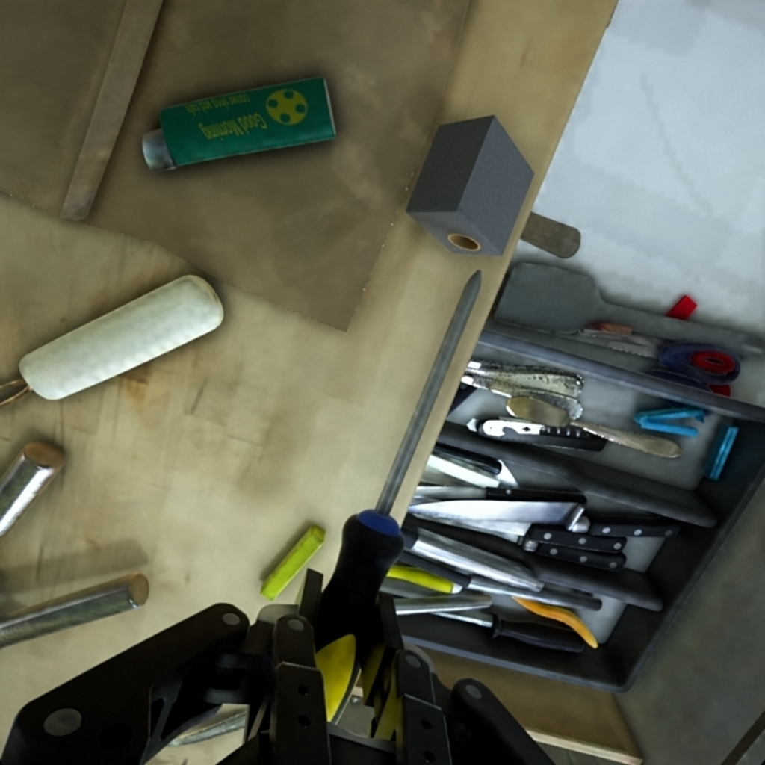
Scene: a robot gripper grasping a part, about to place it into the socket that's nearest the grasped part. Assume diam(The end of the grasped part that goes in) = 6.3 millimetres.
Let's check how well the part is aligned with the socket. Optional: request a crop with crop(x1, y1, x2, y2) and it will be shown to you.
crop(420, 210, 550, 340)
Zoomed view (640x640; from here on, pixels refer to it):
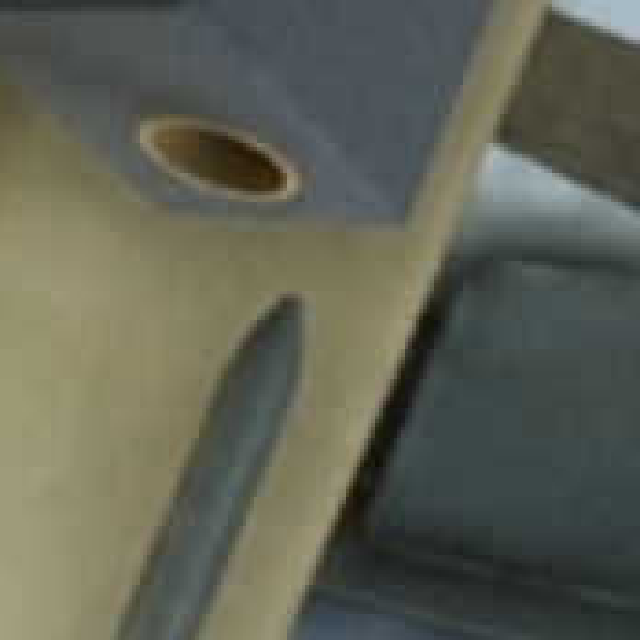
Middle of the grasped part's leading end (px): (294, 296)
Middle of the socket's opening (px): (217, 160)
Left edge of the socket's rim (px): (147, 134)
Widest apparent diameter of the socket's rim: 148 px
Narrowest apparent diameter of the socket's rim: 54 px
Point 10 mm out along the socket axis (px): (172, 273)
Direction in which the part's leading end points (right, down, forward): [0.37, -0.93, 0.01]

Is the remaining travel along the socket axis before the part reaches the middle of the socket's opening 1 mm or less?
No
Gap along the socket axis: 10.0 mm
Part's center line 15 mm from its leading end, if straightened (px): (225, 472)
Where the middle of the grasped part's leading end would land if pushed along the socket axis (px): (341, 179)

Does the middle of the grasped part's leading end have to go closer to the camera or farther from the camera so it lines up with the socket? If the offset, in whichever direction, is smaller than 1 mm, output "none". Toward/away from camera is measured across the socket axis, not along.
Farther

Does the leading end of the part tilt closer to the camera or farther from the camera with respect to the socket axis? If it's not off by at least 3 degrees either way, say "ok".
ok
